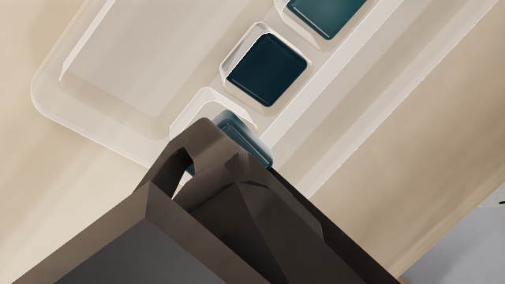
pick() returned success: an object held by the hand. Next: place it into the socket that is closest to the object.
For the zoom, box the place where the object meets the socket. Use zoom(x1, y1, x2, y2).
zoom(120, 30, 350, 260)
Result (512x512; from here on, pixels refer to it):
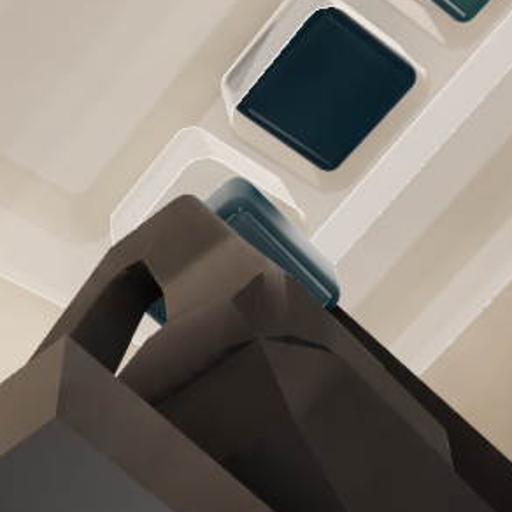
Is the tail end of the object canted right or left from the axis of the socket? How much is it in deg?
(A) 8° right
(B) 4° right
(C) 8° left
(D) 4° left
C
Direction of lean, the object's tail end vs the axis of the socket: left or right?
left
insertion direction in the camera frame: [-0.24, -0.54, 0.81]
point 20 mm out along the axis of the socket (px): (239, 324)
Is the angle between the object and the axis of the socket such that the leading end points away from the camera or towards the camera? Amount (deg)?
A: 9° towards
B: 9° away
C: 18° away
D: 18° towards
B
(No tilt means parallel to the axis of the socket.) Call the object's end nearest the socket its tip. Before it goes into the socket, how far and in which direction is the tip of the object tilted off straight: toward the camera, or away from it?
9° away from the camera
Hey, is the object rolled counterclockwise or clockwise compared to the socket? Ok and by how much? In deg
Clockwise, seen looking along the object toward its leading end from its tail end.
9° clockwise
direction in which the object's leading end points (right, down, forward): [-0.07, -0.45, 0.89]
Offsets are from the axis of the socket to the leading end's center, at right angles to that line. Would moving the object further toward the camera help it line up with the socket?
No
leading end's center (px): (233, 264)
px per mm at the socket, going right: 6.8
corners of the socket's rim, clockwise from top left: (200, 150), (316, 221), (221, 330), (103, 268)
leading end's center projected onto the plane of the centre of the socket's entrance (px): (211, 202)
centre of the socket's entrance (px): (211, 244)
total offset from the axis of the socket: 7.2 mm
